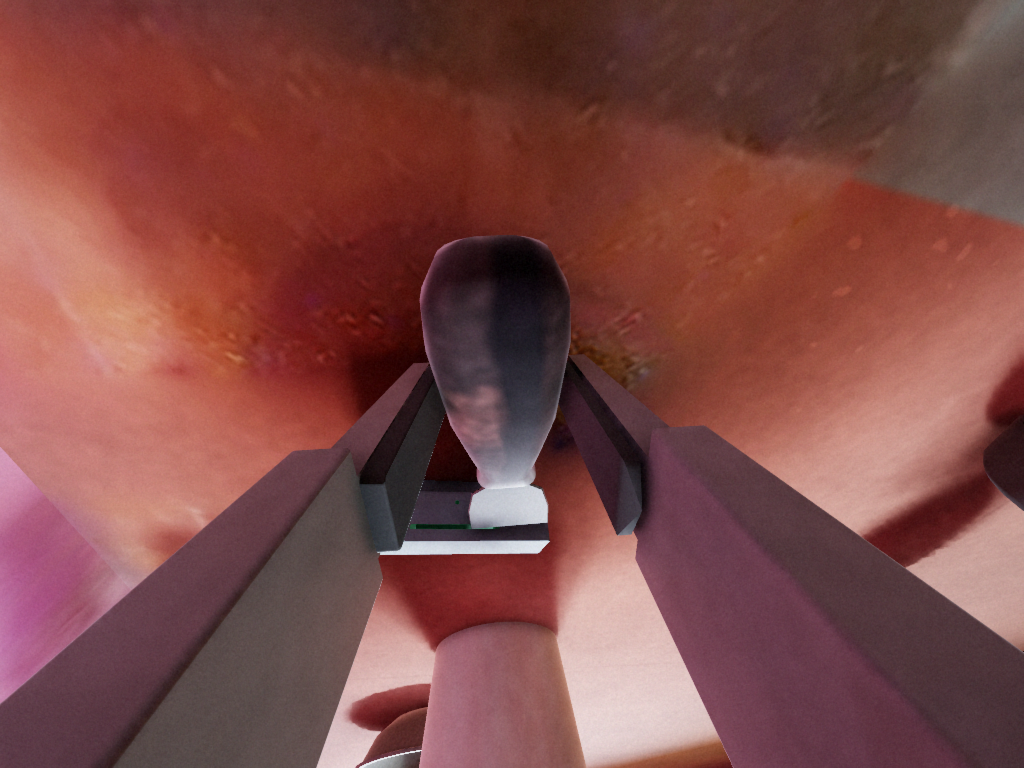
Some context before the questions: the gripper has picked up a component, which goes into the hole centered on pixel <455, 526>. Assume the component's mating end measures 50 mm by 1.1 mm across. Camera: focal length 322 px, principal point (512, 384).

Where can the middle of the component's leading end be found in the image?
(509, 524)
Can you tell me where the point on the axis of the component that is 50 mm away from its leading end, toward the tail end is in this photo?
(508, 502)
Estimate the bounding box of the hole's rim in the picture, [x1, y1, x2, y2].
[414, 524, 495, 529]
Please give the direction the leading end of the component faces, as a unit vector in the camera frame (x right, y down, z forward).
[0.01, 0.59, 0.81]
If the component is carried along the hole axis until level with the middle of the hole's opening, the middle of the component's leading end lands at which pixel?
(507, 528)
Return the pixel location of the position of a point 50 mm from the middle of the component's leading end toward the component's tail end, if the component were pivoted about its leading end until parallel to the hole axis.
(526, 494)
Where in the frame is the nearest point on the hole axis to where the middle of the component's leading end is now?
(456, 523)
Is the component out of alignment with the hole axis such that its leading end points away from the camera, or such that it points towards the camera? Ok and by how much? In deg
away, 8.6 degrees
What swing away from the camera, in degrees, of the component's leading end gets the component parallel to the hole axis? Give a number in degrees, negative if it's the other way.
-8.6
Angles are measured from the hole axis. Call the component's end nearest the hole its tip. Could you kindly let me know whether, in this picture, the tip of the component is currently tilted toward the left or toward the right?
The tip is tilted toward the right.
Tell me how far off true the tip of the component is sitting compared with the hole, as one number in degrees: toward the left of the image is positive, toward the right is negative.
-8.9°
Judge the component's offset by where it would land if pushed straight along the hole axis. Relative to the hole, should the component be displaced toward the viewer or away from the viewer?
Toward the viewer
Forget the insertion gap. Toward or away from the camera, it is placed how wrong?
Too far away from the camera
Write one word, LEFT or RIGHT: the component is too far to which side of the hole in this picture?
RIGHT
